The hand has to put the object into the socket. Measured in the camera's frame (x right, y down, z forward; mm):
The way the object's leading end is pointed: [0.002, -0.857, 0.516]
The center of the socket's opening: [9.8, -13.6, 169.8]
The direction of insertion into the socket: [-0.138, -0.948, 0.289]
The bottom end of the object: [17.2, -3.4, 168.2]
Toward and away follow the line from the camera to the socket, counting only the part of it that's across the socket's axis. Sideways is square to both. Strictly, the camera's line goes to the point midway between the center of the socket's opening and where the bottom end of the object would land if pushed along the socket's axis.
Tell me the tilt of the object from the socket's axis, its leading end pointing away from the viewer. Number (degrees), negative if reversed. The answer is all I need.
15
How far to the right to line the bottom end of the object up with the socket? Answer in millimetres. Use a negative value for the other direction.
-6
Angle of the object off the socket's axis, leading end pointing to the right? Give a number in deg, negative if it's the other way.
6
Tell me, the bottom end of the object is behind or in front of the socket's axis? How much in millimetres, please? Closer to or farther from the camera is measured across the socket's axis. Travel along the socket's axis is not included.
2 mm behind
